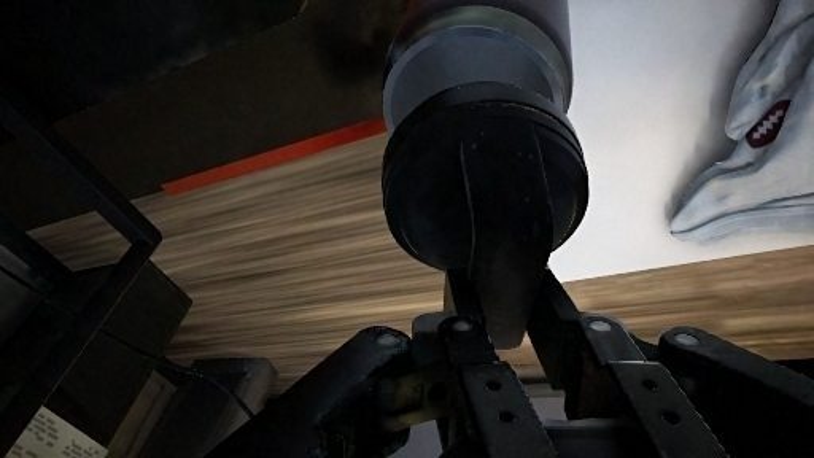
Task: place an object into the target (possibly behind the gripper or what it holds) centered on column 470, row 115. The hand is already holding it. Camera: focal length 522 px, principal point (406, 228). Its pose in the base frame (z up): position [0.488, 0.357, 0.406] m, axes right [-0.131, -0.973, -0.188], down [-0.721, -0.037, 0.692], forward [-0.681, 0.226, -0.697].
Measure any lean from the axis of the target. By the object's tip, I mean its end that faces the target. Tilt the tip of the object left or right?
Right

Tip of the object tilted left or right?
Left

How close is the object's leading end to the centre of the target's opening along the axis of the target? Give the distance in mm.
20.4 mm

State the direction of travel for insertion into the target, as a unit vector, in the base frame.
[0.00, 0.00, -1.00]

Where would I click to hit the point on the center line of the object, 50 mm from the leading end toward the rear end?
(491, 249)

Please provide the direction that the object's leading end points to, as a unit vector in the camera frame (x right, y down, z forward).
[-0.01, -0.73, 0.68]

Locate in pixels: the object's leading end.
(477, 156)

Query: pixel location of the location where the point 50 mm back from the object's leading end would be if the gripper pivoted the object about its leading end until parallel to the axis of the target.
(463, 243)

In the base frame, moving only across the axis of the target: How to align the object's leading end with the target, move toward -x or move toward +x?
+x

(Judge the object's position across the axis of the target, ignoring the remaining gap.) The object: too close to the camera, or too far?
Too far

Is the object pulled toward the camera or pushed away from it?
pushed

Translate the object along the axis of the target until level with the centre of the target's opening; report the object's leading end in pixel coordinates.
(481, 128)

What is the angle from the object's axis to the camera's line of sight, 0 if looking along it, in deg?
40 degrees

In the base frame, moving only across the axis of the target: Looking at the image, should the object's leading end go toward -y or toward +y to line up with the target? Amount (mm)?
+y, 4.7 mm
